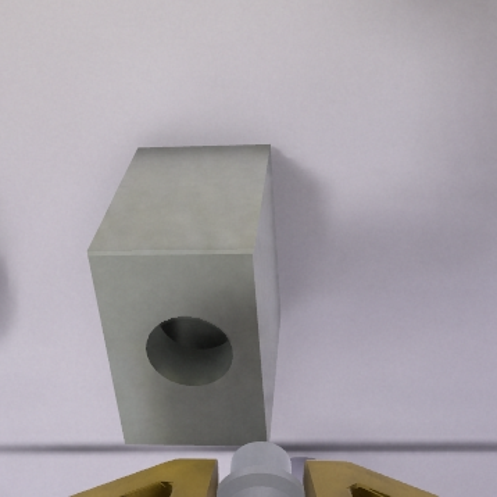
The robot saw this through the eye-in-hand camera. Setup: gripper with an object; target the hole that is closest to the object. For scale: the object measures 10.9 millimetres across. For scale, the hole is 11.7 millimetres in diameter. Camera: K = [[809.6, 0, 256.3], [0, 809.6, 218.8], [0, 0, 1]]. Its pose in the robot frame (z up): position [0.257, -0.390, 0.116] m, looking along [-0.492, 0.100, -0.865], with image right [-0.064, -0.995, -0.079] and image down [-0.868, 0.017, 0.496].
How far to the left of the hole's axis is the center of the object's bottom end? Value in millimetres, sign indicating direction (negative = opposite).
-11.4

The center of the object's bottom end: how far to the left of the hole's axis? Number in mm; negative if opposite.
-11.4

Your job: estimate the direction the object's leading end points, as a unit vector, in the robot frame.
[-0.06, 0.08, -1.00]

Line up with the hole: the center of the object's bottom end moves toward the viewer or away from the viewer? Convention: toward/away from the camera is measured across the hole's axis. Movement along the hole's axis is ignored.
Toward

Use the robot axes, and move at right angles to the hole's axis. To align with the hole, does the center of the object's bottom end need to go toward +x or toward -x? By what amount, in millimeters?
6.9 mm +x

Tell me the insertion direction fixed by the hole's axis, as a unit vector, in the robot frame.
[0.00, 0.00, -1.00]

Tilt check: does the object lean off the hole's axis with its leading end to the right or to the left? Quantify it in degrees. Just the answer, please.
3° left

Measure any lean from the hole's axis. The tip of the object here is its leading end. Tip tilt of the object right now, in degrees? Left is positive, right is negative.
+3°

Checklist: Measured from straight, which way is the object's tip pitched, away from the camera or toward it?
The tip is pitched 4° away from the camera.

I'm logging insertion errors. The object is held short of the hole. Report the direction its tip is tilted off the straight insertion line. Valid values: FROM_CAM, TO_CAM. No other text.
FROM_CAM

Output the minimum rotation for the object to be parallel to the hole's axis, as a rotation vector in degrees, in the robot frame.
[-4, -4, 0]

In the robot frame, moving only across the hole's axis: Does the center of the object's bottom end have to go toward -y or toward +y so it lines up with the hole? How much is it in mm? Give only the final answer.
10.1 mm +y

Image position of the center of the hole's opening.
(189, 352)

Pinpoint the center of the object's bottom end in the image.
(260, 464)

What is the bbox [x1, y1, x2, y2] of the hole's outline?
[145, 316, 233, 385]

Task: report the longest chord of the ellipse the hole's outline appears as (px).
88

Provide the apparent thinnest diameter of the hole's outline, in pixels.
68

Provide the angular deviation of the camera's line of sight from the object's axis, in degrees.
43

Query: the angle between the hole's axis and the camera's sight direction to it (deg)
40

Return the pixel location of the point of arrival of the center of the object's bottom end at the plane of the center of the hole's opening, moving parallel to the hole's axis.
(267, 392)

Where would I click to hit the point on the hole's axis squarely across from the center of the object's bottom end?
(172, 422)
